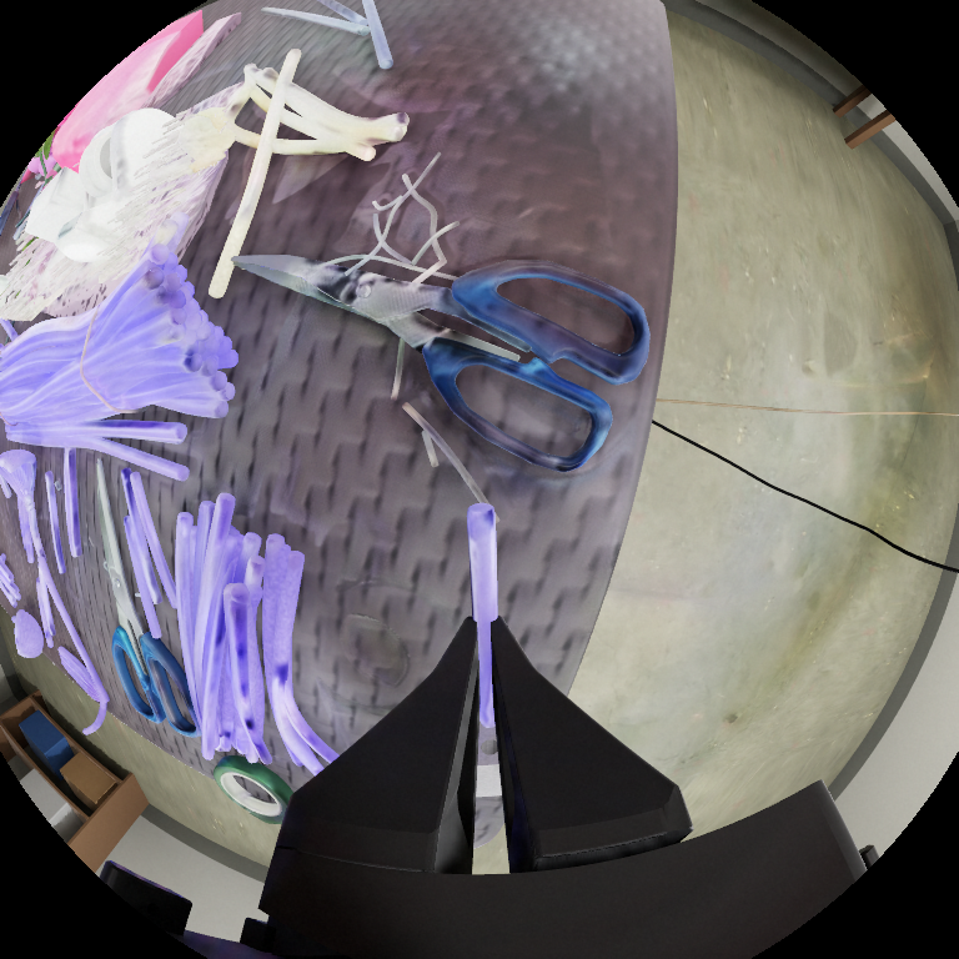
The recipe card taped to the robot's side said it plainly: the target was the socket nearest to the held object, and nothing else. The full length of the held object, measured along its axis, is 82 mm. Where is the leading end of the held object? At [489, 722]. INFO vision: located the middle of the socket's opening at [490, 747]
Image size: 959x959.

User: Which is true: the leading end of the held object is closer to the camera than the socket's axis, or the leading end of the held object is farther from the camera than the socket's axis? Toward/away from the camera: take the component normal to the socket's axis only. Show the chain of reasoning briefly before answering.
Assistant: Leading end at [489, 722], socket at [490, 747]
Gap along the axis ≈ 30.2 mm
Pushed straight in, it lands at [490, 759]
Its miss has a component of 12.8 px closer to the camera
Scale that way ≈ 1.97 px/mm
Offset = 12.8 / 1.97 = 6.5 mm
Final answer: closer
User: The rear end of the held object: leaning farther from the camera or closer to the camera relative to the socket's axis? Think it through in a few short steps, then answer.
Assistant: Leading end at [489, 722]
50 mm back along its center line: [484, 613]
If it were straight, that would be at [487, 622]
The difference has a component of 8.9 px farther from the camera
At about 2.39 px/mm, that's 8.9 / 2.39 = 3.7 mm
Its rear end leans asin(3.7 / 50) = 4° that way, so its leading end points closer to the camera
Final answer: farther
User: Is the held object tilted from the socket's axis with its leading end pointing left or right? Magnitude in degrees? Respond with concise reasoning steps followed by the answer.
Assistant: Leading end at [489, 722]
50 mm back along its center line: [484, 613]
If it were straight, that would be at [487, 622]
The difference has a component of 2.2 px left
At about 3.7 px/mm, that's 2.2 / 3.7 = 0.6 mm
Its rear end leans asin(0.6 / 50) = 1° that way, so its leading end points right
Final answer: 1° right
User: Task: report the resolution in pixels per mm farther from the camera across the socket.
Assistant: 1.9
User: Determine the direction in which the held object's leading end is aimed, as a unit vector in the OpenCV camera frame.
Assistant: [0.04, 0.96, 0.28]
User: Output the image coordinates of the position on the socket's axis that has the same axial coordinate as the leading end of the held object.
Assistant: [489, 708]
